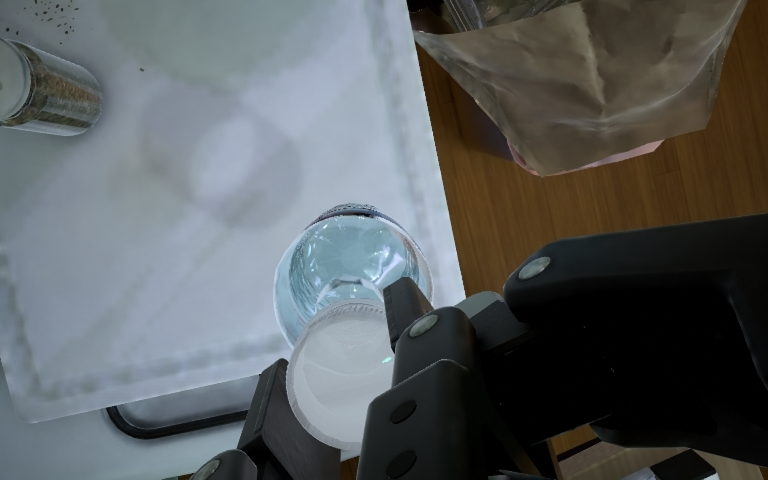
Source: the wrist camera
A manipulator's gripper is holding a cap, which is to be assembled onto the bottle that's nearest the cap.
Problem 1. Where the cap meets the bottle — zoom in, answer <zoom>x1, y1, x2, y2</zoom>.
<zoom>240, 130, 560, 450</zoom>
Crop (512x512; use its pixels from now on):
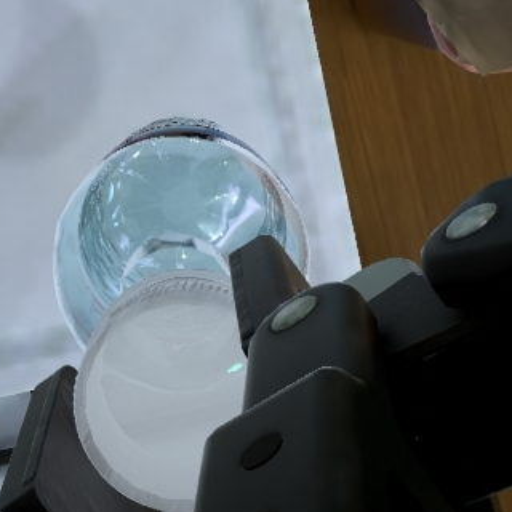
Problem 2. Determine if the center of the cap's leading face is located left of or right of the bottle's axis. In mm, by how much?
3 mm right
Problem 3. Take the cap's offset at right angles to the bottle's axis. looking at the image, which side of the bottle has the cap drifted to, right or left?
right
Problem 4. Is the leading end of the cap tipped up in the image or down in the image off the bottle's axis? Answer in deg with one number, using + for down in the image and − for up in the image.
1
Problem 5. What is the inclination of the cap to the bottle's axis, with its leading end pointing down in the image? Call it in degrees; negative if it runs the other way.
1
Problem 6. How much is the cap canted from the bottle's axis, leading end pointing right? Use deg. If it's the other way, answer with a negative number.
3
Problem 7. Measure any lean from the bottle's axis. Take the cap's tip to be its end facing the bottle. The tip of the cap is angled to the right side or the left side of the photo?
It is angled to the right side.
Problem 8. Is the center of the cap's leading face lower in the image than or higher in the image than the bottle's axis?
higher
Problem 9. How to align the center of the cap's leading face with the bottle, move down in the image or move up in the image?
down
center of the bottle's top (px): (177, 306)
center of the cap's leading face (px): (191, 374)
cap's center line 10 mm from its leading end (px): (186, 395)
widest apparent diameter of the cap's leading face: 215 px
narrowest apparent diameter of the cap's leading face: 209 px
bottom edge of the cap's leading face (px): (191, 479)
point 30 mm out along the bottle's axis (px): (175, 344)
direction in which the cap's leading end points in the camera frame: [0.02, -0.08, 1.00]
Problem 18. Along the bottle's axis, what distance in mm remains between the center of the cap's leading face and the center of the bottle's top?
Unclear when looking along the axis: about 66 to 88 mm. A look from the side would settle it.
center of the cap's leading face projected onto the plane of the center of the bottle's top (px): (191, 272)
